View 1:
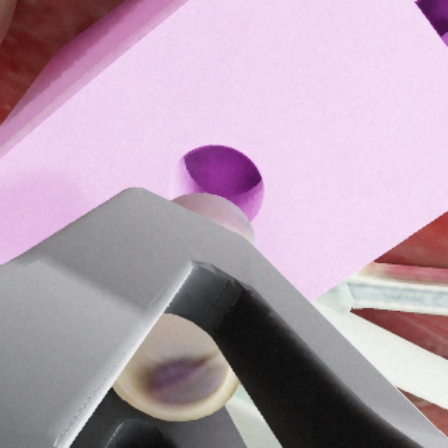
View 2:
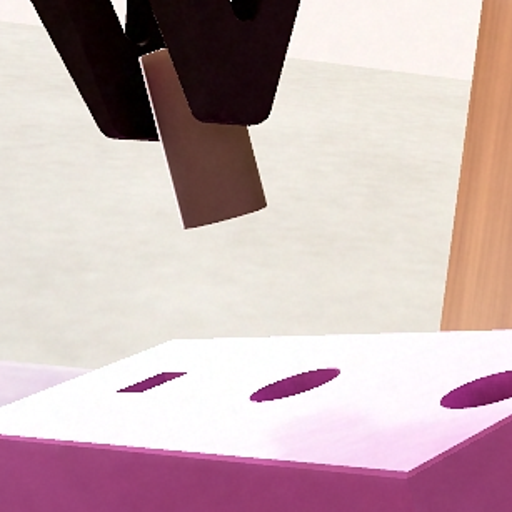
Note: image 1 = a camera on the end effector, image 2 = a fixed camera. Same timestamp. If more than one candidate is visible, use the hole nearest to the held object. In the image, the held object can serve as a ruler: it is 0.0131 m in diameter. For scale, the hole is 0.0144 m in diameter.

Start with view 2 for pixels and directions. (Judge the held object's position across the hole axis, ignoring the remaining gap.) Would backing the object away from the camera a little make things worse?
Yes

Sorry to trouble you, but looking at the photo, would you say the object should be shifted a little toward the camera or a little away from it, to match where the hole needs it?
toward

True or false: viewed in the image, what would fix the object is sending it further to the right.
True
